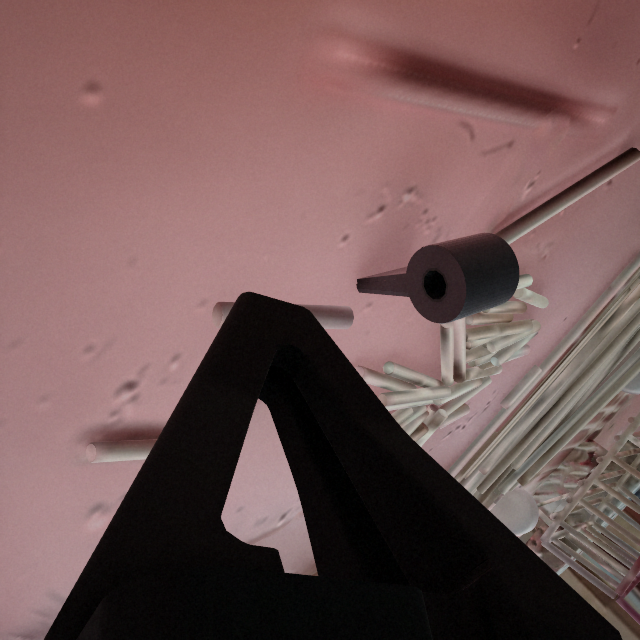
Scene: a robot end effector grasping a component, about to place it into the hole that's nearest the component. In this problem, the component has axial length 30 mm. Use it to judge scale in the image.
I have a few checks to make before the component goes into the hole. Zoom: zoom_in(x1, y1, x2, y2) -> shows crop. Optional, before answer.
zoom_in(210, 130, 530, 450)
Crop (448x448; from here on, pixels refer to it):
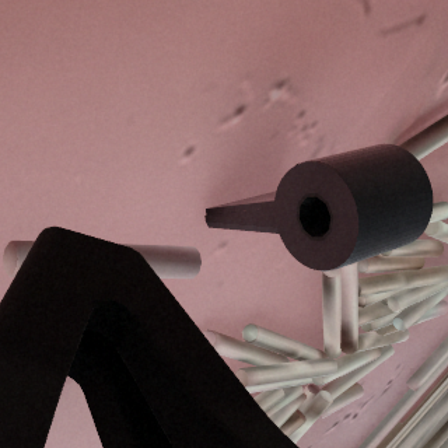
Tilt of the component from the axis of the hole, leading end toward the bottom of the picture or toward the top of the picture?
Down
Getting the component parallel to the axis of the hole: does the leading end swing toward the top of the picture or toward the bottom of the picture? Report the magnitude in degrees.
Up, 14 deg
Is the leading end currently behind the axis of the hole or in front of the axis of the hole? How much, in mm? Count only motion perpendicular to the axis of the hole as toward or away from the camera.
In front, 8 mm
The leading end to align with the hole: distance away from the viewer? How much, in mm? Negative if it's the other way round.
8
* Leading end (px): (193, 262)
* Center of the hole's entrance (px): (314, 217)
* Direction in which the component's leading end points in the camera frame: [0.81, 0.02, 0.58]
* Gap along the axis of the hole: 36 mm
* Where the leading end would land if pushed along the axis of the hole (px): (348, 216)
